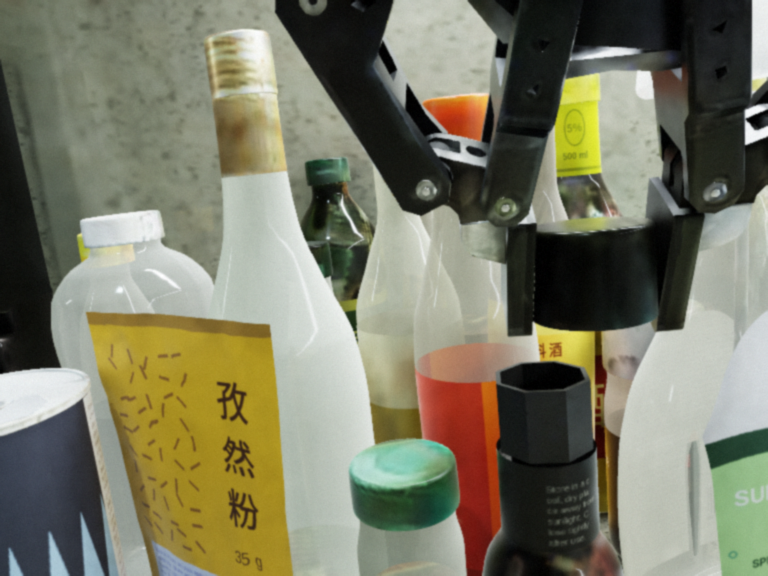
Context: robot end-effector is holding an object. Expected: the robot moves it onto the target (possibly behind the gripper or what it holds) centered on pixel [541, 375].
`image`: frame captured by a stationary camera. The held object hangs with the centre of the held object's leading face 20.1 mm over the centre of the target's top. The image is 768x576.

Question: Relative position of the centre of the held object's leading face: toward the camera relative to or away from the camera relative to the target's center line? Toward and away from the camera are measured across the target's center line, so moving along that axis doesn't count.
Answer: toward

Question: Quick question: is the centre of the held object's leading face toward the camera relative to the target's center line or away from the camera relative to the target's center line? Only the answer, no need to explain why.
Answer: toward

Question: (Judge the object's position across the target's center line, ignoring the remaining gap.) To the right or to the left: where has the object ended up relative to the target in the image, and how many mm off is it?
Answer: To the right, 15.1 mm

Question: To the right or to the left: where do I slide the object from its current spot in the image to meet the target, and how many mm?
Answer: To the left, 15.1 mm

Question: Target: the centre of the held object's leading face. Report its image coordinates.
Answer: (592, 315)

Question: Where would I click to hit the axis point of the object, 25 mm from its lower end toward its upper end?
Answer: (588, 225)

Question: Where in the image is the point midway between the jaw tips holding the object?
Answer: (588, 315)

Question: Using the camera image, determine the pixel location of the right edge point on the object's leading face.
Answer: (659, 312)

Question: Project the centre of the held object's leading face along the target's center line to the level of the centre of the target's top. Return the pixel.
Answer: (595, 383)

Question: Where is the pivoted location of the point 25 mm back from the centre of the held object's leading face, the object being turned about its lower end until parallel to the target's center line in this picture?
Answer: (588, 225)
